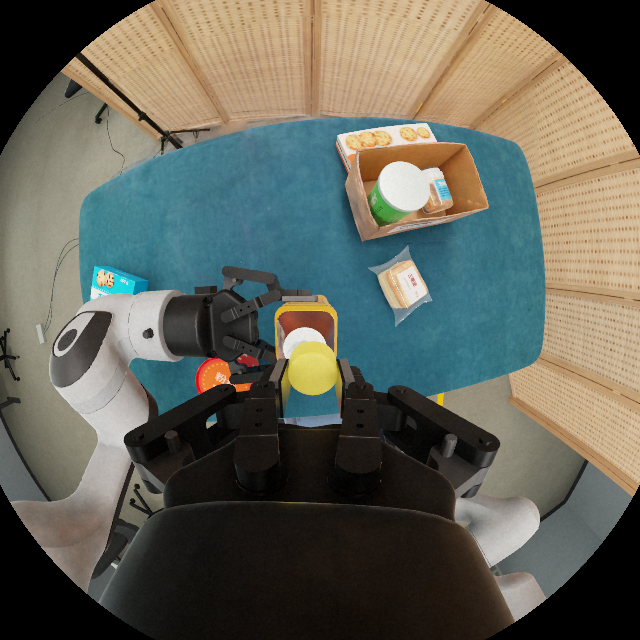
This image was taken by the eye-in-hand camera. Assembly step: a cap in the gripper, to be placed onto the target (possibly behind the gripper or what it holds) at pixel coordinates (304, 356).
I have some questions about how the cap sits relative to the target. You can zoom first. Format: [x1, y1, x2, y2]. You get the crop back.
[260, 300, 360, 400]
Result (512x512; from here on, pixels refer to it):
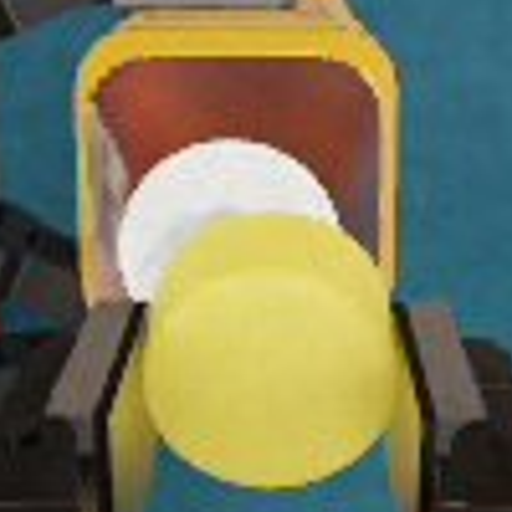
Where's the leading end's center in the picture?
[270, 318]
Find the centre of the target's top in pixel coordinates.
[226, 286]
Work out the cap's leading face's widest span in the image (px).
238 px
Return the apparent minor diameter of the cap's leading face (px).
208 px
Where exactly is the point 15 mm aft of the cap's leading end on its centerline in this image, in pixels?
[270, 378]
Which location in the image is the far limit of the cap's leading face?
[263, 418]
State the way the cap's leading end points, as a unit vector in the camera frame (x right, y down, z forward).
[-0.03, -0.32, 0.95]
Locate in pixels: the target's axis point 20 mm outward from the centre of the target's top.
[221, 338]
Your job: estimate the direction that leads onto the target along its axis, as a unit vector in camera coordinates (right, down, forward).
[-0.03, -0.17, 0.99]
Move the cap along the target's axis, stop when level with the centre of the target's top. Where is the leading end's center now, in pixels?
[270, 303]
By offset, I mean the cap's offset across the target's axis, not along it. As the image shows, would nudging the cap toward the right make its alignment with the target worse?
Yes
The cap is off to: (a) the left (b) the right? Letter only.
b
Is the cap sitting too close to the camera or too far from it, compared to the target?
Too far
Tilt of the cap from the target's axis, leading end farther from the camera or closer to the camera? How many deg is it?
closer, 9.1 degrees
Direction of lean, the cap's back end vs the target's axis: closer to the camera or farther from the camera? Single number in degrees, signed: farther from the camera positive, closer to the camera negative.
9.1
